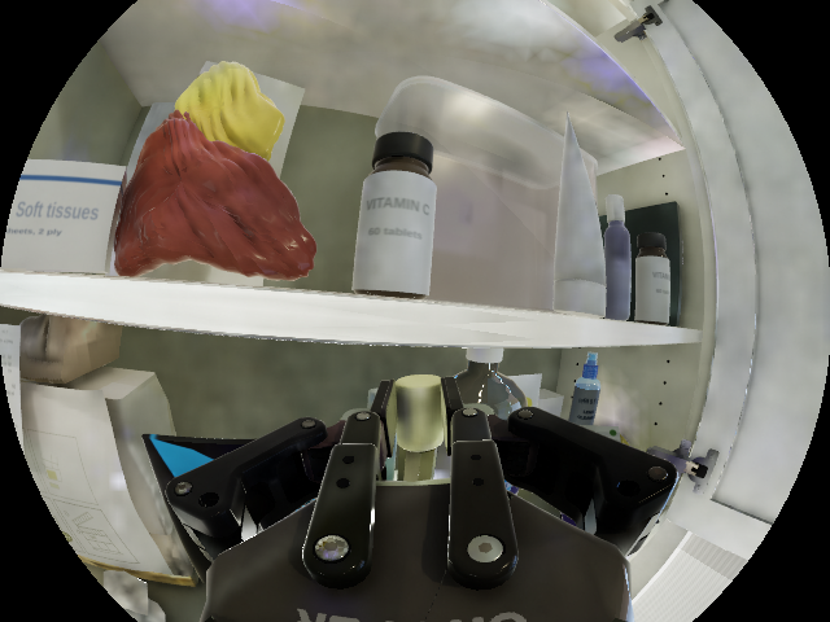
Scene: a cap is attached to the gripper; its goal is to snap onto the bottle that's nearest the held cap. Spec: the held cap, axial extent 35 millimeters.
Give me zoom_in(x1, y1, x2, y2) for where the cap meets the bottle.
zoom_in(380, 360, 510, 490)
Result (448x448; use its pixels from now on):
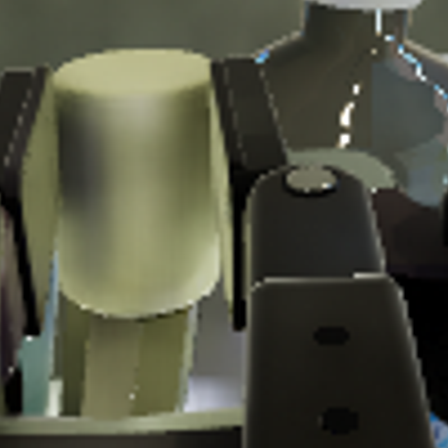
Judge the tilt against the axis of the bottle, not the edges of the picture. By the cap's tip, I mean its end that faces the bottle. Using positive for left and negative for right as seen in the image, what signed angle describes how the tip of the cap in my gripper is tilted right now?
-7°
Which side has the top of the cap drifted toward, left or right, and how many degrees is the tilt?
Left, 7°
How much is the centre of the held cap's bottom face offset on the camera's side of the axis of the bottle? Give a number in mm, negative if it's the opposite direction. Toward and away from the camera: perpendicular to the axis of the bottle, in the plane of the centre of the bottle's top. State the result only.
2
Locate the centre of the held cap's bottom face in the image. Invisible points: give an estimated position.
(139, 280)
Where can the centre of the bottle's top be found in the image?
(134, 289)
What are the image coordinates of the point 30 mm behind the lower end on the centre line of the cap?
(131, 100)
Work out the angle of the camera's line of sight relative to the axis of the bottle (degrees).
63 degrees
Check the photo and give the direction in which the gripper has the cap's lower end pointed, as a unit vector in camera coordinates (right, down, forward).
[0.04, 1.00, 0.04]
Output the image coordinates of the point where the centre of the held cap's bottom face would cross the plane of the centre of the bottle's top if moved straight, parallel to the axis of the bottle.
(137, 295)
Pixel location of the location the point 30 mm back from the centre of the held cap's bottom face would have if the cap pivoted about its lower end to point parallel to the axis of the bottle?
(157, 99)
